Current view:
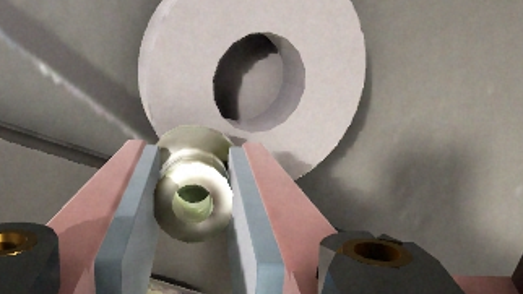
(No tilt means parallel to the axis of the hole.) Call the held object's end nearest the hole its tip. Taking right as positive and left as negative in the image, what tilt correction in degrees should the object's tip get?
-11°

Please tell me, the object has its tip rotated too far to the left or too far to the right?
Too far to the right.

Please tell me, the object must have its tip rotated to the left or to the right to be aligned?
To the left.

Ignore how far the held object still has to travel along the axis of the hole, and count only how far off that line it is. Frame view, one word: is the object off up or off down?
down

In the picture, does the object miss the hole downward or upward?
It misses downward in the picture.

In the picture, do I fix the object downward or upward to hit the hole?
Fix it upward in the picture.

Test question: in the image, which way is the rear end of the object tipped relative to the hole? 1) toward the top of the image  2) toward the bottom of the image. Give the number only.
1

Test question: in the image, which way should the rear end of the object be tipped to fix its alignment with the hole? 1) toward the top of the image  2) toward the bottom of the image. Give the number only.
2

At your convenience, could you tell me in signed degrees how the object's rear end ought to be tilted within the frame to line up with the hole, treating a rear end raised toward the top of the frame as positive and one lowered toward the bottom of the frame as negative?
-5°

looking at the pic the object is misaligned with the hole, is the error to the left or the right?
to the left

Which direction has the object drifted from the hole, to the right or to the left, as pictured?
It has drifted to the left.
